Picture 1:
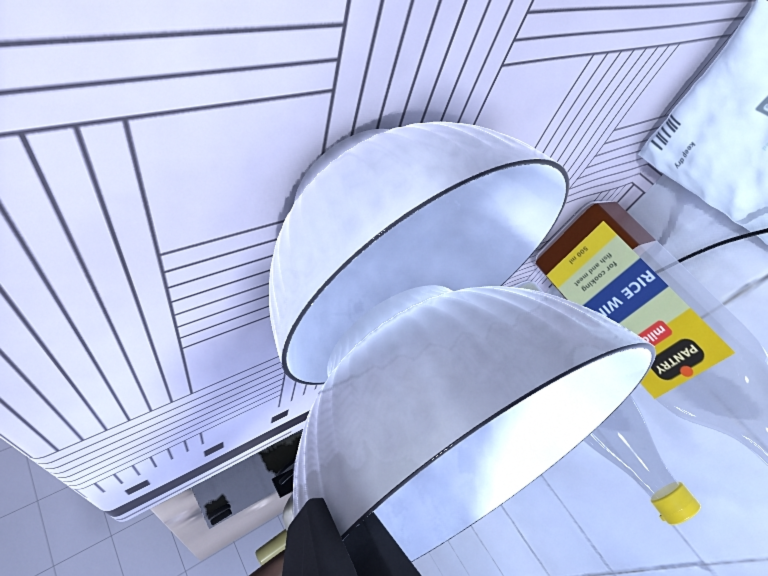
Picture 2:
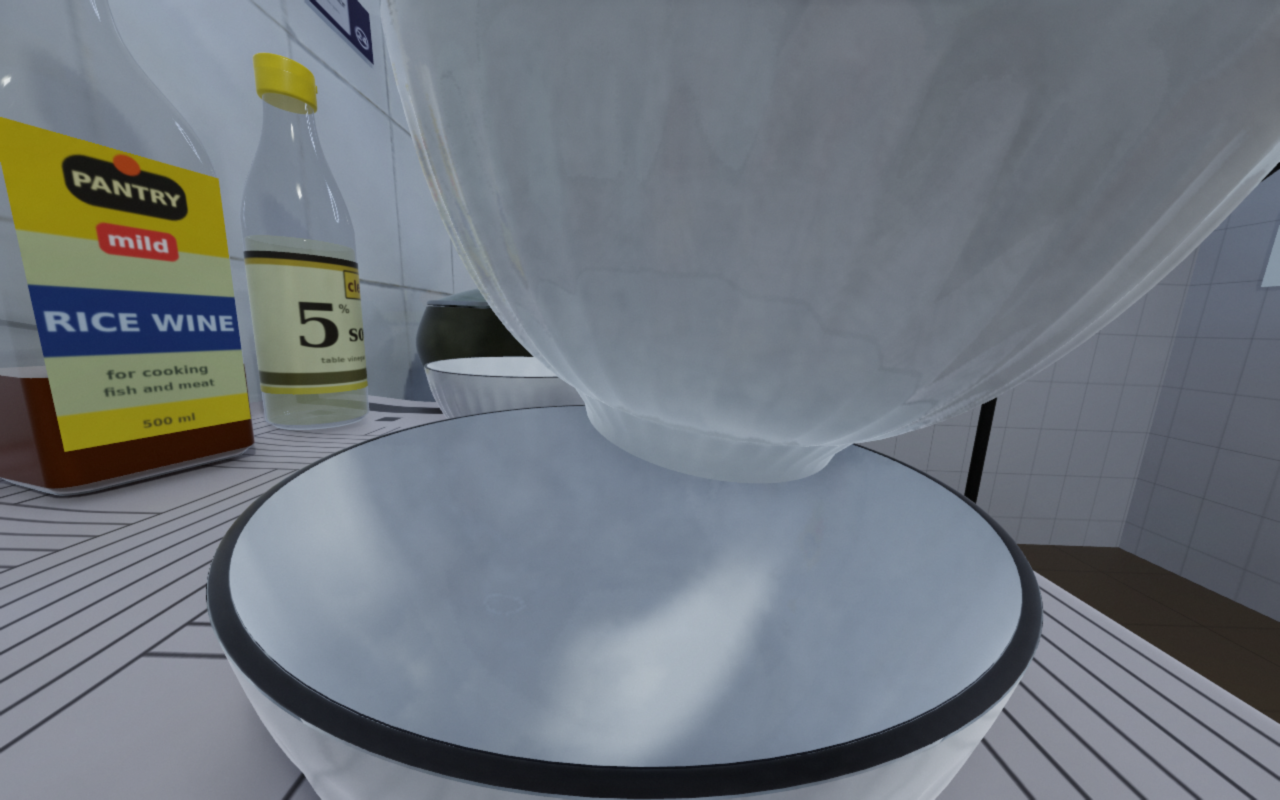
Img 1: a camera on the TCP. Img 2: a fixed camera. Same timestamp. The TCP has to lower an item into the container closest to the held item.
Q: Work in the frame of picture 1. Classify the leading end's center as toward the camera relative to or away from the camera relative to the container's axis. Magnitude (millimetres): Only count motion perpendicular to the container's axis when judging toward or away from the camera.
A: away, 3.5 mm
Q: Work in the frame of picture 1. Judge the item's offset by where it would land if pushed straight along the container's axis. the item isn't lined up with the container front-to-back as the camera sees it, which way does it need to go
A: forward, toward the camera
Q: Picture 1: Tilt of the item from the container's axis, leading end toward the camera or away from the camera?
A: away
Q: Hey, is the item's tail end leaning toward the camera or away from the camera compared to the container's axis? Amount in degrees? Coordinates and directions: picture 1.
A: toward, 12 degrees
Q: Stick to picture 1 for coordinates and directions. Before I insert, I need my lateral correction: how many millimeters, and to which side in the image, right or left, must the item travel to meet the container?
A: 21.1 mm, right
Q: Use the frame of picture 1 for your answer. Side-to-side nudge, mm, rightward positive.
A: 21.1 mm
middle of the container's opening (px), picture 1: (433, 291)
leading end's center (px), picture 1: (396, 341)
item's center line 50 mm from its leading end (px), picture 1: (480, 465)
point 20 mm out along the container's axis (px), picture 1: (466, 336)
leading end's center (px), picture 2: (705, 416)
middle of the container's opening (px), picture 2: (633, 462)
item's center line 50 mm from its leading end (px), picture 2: (755, 169)
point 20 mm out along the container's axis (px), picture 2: (637, 360)
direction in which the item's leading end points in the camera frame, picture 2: [-0.12, 0.92, 0.36]
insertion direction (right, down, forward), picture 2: [-0.04, 0.98, 0.18]
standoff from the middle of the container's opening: 6.6 mm
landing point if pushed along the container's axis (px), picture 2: (703, 444)
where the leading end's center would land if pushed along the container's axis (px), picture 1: (386, 327)
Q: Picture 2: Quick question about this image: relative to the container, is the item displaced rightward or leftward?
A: It's displaced rightward.
